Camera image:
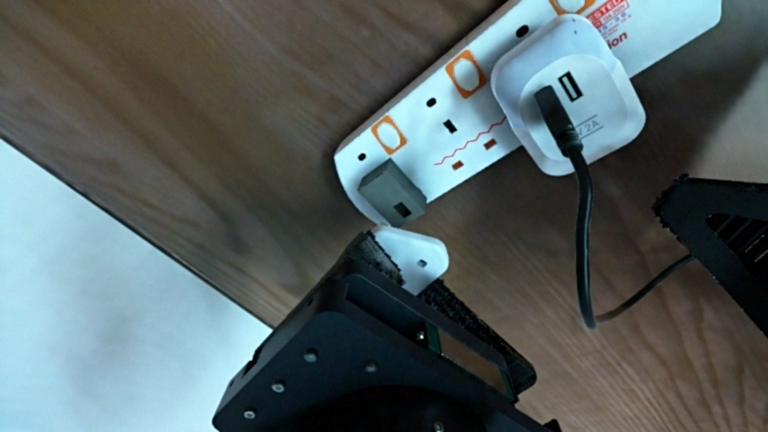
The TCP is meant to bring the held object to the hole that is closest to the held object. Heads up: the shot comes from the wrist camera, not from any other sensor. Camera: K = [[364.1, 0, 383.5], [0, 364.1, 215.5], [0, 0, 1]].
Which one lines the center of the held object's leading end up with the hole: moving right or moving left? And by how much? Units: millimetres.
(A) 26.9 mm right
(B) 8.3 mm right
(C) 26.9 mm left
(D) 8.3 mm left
B

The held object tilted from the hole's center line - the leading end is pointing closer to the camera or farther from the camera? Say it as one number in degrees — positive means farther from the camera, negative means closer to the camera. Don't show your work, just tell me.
1

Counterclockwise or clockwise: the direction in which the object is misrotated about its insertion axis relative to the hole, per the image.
counterclockwise

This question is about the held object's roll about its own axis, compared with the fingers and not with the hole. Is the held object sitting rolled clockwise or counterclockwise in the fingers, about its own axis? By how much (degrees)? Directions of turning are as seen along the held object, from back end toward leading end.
5° counterclockwise

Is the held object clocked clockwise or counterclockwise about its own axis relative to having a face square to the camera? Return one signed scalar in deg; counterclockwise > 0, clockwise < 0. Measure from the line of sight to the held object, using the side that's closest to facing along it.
-23

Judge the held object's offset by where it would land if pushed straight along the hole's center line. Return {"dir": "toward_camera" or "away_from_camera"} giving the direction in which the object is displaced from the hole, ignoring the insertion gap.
{"dir": "away_from_camera"}

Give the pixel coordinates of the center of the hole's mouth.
(402, 210)

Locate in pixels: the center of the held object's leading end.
(385, 225)

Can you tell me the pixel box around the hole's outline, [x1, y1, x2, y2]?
[392, 201, 412, 218]

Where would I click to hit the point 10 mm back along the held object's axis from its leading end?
(382, 235)

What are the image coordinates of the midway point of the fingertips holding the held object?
(394, 262)

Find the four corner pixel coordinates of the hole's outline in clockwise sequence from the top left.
(392, 206), (401, 201), (412, 213), (404, 218)

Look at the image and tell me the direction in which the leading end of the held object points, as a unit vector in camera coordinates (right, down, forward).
[0.15, -0.57, 0.81]

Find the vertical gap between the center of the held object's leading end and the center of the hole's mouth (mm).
11.9

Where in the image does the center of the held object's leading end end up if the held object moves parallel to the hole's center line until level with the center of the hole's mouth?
(388, 213)
